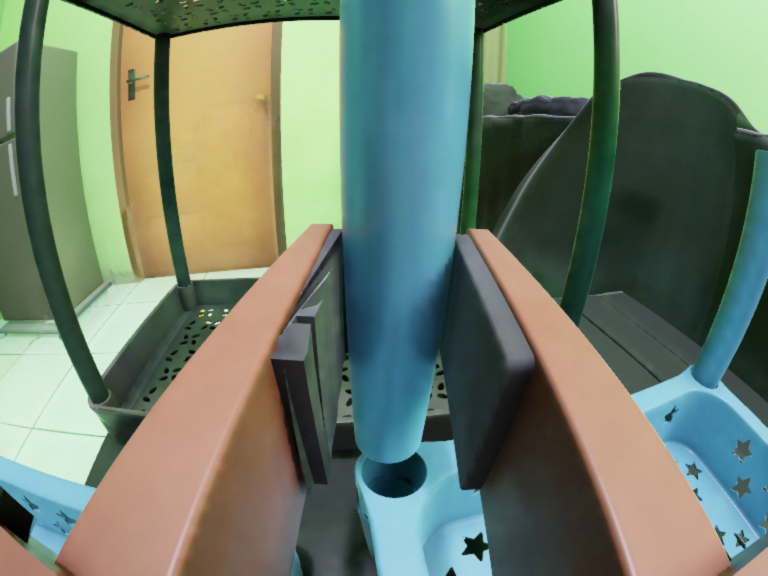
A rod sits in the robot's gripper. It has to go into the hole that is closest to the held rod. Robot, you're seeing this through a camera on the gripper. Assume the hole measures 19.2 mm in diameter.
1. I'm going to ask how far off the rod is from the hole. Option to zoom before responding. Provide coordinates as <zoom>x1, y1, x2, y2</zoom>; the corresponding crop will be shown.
<zoom>180, 216, 540, 576</zoom>
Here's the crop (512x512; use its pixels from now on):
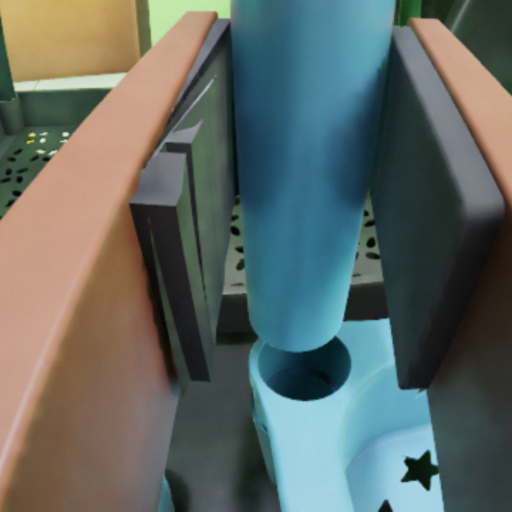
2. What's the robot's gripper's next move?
Tilt the rod's tail end 2° away from the camera, pivoting on its bottom. Shift the rod 2.3 mm right and 0.7 mm toward the camera. Then guide it straight in.
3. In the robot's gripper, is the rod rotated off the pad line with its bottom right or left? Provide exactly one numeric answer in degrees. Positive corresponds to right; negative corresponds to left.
0
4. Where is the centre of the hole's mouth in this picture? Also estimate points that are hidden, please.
(304, 361)
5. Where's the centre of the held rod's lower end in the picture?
(295, 316)
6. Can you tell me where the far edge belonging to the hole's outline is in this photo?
(306, 325)
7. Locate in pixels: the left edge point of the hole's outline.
(257, 357)
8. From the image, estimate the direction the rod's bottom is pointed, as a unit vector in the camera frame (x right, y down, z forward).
[-0.03, 0.88, 0.47]
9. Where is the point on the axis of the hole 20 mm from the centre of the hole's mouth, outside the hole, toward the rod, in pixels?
(309, 301)
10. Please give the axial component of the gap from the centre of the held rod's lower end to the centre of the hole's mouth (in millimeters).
14.4 mm
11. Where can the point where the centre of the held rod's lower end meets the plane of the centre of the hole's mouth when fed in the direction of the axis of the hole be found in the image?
(293, 357)
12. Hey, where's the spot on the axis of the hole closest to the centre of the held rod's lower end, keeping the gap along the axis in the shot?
(307, 320)
